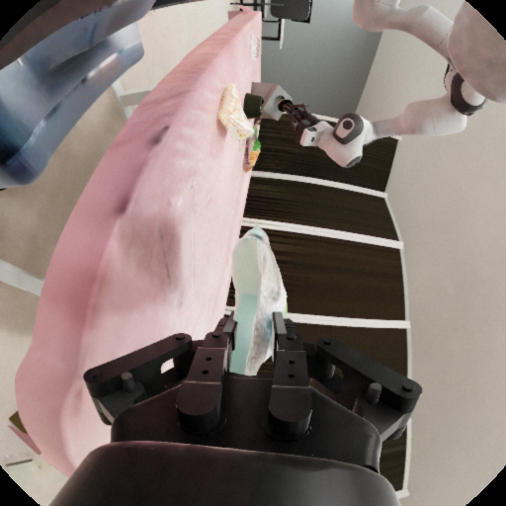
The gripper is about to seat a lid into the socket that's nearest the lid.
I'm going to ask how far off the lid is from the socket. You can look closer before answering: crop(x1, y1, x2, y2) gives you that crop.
crop(240, 50, 340, 150)
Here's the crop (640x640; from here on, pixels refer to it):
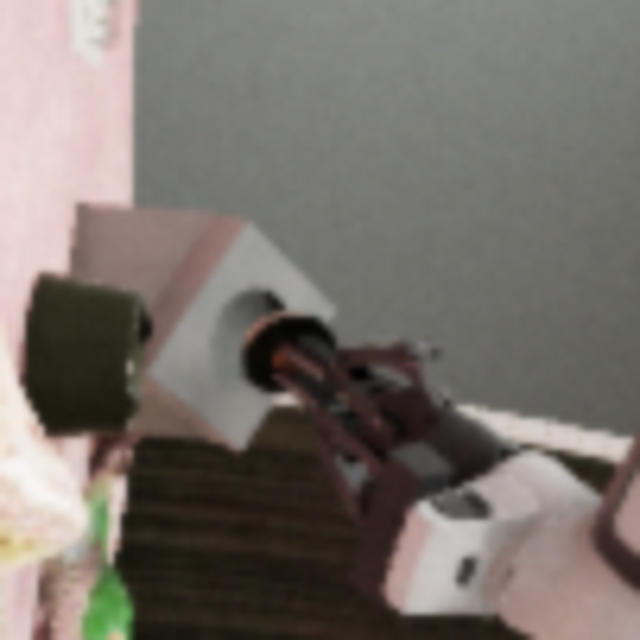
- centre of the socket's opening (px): (250, 336)
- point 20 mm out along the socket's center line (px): (273, 343)
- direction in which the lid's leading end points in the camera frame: [-0.28, -0.89, 0.35]
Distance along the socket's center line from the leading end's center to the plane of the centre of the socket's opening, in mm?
Can't tell exactly from this far: about 0 to 69 mm. A closer look would settle it.
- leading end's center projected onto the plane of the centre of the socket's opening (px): (251, 335)
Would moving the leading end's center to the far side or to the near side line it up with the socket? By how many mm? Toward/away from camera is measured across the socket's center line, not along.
Unclear from this view: somewhere between 14.0 mm to the near side and 9.0 mm to the far side. A closer look or another angle would help.
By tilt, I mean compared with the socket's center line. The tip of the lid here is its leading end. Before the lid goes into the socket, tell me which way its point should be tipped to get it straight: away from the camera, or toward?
Toward
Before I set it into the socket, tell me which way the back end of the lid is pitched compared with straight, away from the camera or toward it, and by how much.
Toward the camera by 14°
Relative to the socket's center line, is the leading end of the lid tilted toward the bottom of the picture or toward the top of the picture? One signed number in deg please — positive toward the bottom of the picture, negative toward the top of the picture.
-22
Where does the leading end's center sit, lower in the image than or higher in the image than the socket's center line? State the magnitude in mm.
Can't tell exactly from this view: probably between 15.0 mm higher and 3.0 mm lower. A closer look or another angle would help.
